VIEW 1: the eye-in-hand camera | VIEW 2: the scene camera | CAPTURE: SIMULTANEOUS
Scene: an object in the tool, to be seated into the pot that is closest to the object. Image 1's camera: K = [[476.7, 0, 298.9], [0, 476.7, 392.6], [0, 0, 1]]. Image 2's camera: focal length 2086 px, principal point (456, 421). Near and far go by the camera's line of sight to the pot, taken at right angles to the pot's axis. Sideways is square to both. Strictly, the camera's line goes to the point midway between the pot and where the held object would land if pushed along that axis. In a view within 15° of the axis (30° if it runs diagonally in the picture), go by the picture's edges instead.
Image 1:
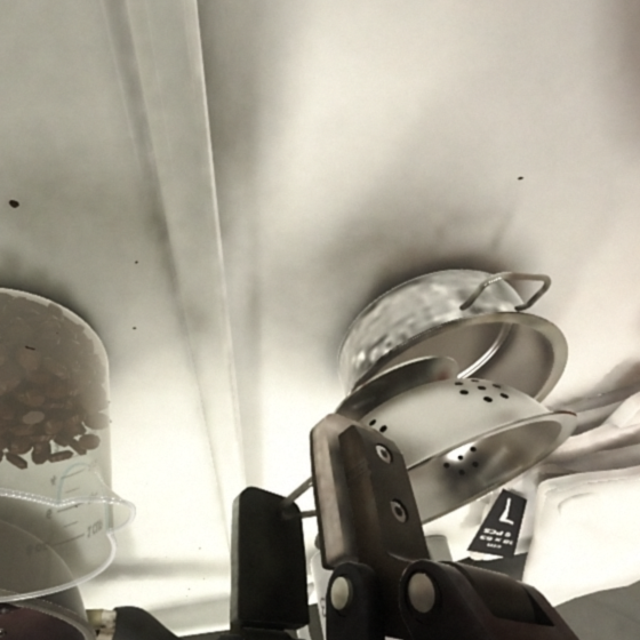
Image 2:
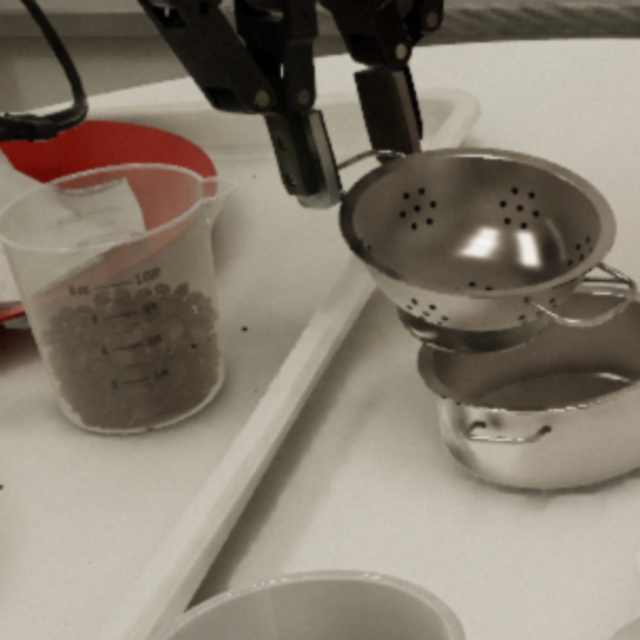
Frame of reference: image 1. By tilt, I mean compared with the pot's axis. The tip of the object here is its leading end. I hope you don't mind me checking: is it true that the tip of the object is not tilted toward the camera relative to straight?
No
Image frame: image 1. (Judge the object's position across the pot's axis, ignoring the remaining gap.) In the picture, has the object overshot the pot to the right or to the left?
It has overshot to the left.
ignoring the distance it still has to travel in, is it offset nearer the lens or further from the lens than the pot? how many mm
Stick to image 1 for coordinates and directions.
nearer the lens, 27.5 mm
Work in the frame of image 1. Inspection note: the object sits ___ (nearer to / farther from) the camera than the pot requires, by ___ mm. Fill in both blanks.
Nearer to, 27.5 mm
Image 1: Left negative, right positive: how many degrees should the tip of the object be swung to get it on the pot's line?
7°
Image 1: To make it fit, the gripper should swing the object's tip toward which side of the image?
Right
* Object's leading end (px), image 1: (393, 400)
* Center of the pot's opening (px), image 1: (452, 399)
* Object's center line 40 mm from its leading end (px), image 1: (444, 491)
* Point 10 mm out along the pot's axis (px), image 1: (461, 417)
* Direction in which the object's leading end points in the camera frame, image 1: [-0.37, -0.80, 0.47]
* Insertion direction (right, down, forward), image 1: [-0.18, -0.77, 0.61]
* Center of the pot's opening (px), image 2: (553, 344)
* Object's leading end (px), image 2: (472, 310)
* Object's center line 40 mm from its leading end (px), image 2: (477, 219)
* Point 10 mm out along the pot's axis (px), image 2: (550, 320)
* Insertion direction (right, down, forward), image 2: [0.13, 0.87, 0.47]
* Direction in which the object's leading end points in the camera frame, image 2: [-0.04, 0.79, 0.61]
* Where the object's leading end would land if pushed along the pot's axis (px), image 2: (475, 328)
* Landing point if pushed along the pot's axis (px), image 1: (387, 386)
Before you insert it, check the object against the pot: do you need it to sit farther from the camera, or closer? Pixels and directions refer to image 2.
Closer
